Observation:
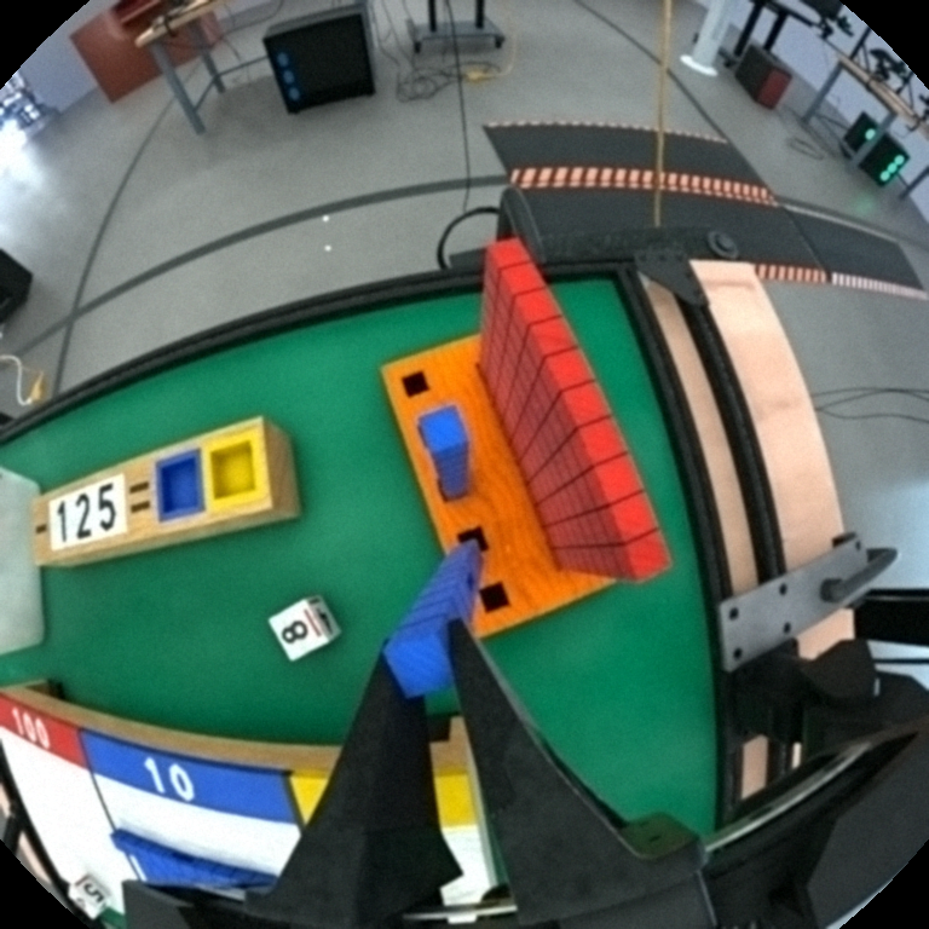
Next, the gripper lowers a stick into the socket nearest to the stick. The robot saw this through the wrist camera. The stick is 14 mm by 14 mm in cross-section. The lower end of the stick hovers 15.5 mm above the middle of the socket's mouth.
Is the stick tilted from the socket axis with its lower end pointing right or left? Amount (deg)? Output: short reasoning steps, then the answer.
Lower end at (468, 554)
50 mm back along its center line: (459, 575)
If it were straight, that would be at (469, 555)
The difference has a component of 9.7 px left
At about 2.28 px/mm, that's 9.7 / 2.28 = 4.3 mm
Its top leans asin(4.3 / 50) = 5° that way, so its lower end points right
Answer: 5° right
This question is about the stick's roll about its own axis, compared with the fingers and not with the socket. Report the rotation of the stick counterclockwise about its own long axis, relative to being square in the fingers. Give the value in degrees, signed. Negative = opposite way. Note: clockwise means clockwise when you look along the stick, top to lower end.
1
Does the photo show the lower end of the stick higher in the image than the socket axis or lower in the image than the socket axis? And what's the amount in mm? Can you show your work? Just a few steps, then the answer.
Lower end at (468, 554), socket at (473, 541)
Gap along the axis ≈ 15.5 mm
Pushed straight in, it lands at (468, 553)
Its miss has a component of 12.1 px down in the image
Scale that way ≈ 1.66 px/mm
Offset = 12.1 / 1.66 = 7.3 mm
Answer: 7.3 mm lower
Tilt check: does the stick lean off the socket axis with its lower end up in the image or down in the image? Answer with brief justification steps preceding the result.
Lower end at (468, 554)
50 mm back along its center line: (459, 575)
If it were straight, that would be at (469, 555)
The difference has a component of 20.9 px down in the image
At about 2.25 px/mm, that's 20.9 / 2.25 = 9.3 mm
Its top leans asin(9.3 / 50) = 11° that way, so its lower end points up in the image
Answer: Up
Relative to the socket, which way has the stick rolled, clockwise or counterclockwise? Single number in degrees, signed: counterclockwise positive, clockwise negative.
1
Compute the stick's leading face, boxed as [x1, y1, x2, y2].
[452, 538, 484, 569]
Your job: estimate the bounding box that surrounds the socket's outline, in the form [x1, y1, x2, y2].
[455, 524, 490, 559]
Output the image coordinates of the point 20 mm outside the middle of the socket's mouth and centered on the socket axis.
(473, 541)
